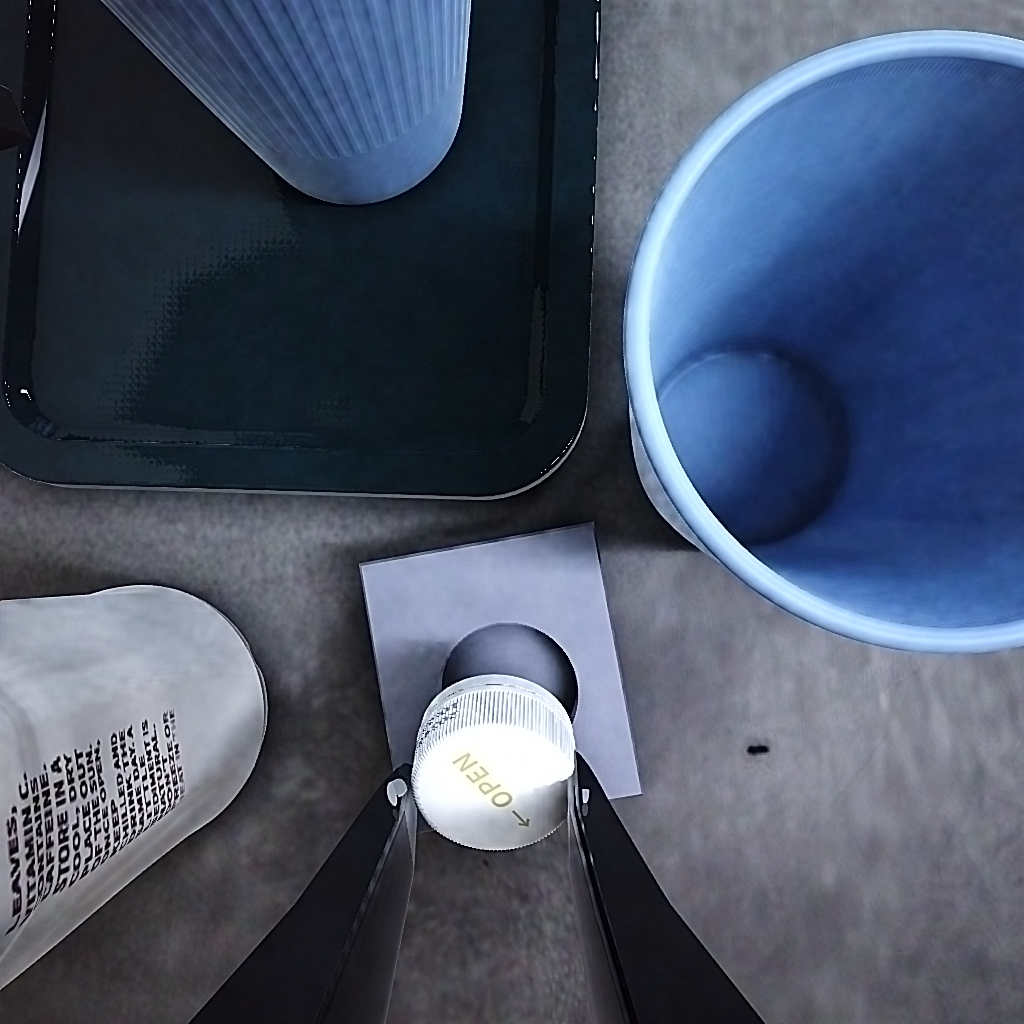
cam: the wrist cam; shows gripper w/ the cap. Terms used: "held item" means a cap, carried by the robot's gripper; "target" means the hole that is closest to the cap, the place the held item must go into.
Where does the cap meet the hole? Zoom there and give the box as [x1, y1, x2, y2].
[330, 580, 620, 870]
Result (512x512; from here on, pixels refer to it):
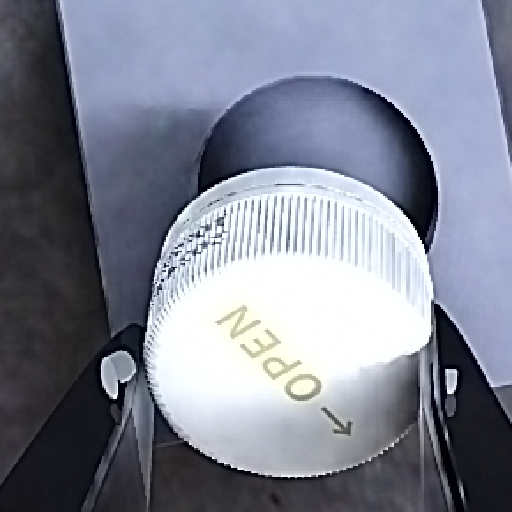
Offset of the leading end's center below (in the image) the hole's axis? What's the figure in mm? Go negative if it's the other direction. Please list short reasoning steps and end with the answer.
Leading end at (294, 276), hole at (313, 201)
Gap along the axis ≈ 21.7 mm
Pushed straight in, it lands at (303, 238)
Its miss has a component of 37.7 px down in the image
Scale that way ≈ 8.02 px/mm
Offset = 37.7 / 8.02 = 4.7 mm
Answer: 4.7
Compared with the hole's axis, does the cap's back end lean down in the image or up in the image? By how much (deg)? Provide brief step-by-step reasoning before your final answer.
Leading end at (294, 276)
10 mm back along its center line: (290, 340)
If it were straight, that would be at (289, 297)
The difference has a component of 45.5 px down in the image
At about 9.72 px/mm, that's 45.5 / 9.72 = 4.7 mm
Its back end leans asin(4.7 / 10) = 28° that way, so its leading end points up in the image
Answer: 28 degrees down
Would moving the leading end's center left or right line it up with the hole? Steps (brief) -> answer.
Leading end at (294, 276), hole at (313, 201)
Gap along the axis ≈ 21.7 mm
Pushed straight in, it lands at (303, 238)
Its miss has a component of 10.0 px left
Scale that way ≈ 7.93 px/mm
Offset = 10.0 / 7.93 = 1.3 mm
Answer: right
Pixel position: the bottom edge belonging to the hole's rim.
(313, 328)
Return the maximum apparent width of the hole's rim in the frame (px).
253
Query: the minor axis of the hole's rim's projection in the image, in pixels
248
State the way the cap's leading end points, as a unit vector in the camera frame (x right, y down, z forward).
[0.03, -0.42, 0.91]
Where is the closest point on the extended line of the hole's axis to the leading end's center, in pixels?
(305, 233)
